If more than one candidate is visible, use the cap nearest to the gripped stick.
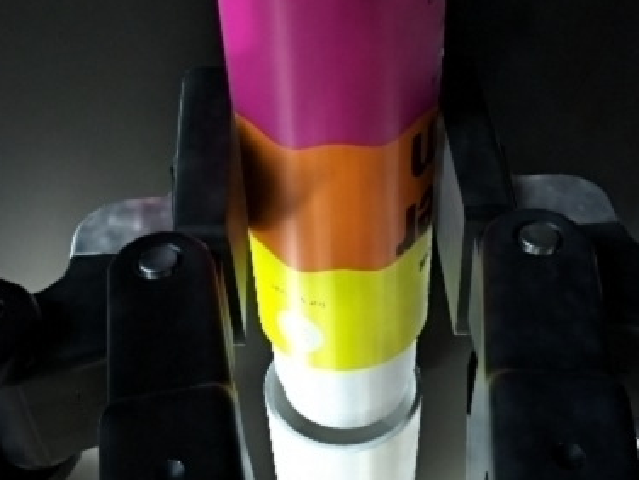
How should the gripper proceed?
It's lined up and straight, so slide it straight in.
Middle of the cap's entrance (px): [343, 383]
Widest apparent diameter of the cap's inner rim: 146 px
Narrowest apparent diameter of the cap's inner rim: 117 px
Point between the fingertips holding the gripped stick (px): [334, 115]
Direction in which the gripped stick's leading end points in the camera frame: [0.05, 0.72, 0.70]
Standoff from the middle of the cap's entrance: 2.0 mm
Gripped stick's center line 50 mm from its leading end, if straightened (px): [340, 175]
